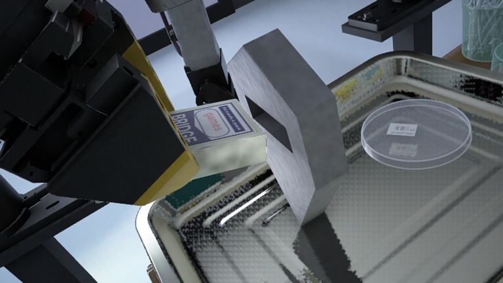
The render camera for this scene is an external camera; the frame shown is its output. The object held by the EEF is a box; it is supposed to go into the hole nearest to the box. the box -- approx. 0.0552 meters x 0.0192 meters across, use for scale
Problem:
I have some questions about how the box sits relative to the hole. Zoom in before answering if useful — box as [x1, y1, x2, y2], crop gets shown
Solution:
[140, 80, 320, 260]
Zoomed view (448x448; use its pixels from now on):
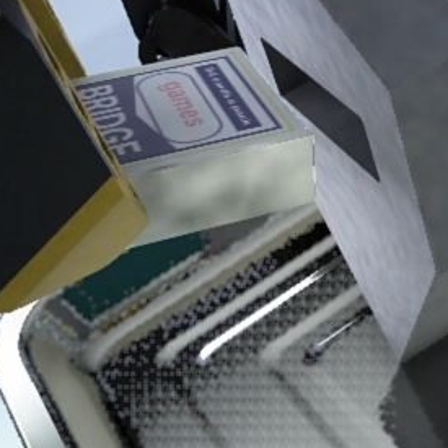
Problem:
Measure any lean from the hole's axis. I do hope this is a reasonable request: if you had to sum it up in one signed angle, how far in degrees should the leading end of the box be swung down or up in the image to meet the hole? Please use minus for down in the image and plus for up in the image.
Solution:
+15°
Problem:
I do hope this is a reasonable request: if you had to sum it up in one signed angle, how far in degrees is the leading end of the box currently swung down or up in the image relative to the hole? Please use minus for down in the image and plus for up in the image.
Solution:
-15°
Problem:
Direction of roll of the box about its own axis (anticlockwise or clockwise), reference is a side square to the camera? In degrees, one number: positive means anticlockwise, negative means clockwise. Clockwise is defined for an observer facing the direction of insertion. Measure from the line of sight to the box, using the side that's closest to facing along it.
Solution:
-30
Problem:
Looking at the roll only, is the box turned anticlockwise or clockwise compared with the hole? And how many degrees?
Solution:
1 degree anticlockwise
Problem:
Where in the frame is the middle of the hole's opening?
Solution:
(316, 105)
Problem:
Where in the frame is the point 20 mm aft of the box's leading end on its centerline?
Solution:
(201, 134)
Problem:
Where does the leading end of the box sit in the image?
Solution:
(276, 117)
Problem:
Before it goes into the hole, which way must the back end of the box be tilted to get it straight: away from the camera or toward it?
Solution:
The back end must be tilted 3° away from the camera.
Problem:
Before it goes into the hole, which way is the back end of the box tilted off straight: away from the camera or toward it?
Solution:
The back end is tilted 3° toward the camera.
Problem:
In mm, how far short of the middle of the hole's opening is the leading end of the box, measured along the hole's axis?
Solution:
11.4 mm
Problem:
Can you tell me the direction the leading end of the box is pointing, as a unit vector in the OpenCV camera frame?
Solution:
[0.94, -0.22, 0.26]
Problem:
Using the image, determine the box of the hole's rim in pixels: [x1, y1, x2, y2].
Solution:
[259, 35, 381, 184]
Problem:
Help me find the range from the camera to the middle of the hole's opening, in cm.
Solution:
24.2 cm
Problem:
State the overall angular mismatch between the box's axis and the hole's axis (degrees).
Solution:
16
